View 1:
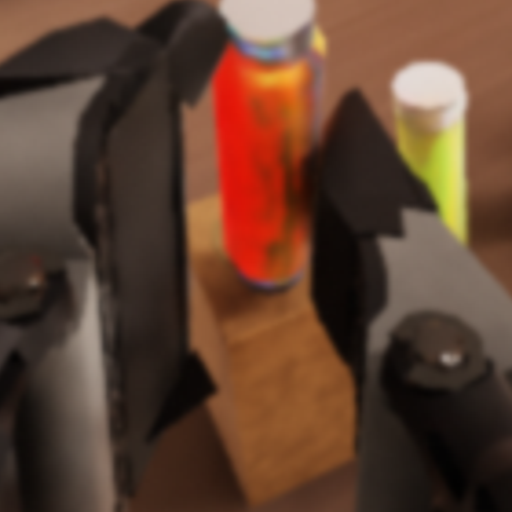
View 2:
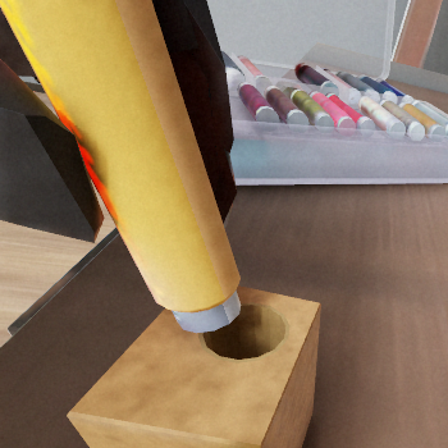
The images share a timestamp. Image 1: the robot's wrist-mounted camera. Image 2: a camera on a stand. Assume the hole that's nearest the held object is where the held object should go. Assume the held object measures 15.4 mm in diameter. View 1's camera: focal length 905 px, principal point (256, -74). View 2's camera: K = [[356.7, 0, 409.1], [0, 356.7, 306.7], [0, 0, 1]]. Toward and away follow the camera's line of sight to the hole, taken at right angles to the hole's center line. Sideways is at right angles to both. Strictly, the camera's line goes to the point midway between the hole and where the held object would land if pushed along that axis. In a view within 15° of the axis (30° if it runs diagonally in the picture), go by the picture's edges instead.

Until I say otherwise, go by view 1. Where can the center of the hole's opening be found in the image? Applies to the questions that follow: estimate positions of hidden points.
(259, 233)
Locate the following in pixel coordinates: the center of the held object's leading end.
(270, 261)
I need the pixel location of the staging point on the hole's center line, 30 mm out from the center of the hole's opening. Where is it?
(246, 106)
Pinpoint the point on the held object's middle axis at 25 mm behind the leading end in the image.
(269, 177)
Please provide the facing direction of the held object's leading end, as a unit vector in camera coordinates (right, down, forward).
[0.02, 0.76, 0.65]
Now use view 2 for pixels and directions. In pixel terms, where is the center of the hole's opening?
(246, 330)
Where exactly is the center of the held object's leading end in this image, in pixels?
(210, 313)
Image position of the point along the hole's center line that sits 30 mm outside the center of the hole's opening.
(231, 198)
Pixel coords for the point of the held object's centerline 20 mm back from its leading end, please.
(173, 225)
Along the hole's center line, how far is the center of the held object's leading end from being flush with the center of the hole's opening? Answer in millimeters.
1.6 mm
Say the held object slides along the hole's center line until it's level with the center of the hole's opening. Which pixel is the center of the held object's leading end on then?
(211, 318)
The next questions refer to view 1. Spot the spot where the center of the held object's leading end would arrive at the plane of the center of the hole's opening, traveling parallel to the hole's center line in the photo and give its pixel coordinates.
(271, 268)
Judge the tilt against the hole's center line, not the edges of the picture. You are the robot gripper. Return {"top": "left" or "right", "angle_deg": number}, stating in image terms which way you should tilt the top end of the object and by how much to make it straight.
{"top": "left", "angle_deg": 3}
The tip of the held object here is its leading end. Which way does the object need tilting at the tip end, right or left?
Right
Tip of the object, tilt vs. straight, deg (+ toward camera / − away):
-10°
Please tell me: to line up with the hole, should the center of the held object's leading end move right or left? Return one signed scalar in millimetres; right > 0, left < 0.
-1.4
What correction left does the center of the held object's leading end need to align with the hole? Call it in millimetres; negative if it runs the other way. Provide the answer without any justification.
1.4
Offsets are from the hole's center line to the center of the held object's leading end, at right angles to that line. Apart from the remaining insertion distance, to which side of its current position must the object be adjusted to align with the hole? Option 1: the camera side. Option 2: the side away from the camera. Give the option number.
2
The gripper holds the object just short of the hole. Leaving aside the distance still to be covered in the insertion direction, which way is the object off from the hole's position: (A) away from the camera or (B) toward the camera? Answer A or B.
B
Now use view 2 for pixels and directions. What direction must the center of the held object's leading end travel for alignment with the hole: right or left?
Right
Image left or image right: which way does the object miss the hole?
Image left
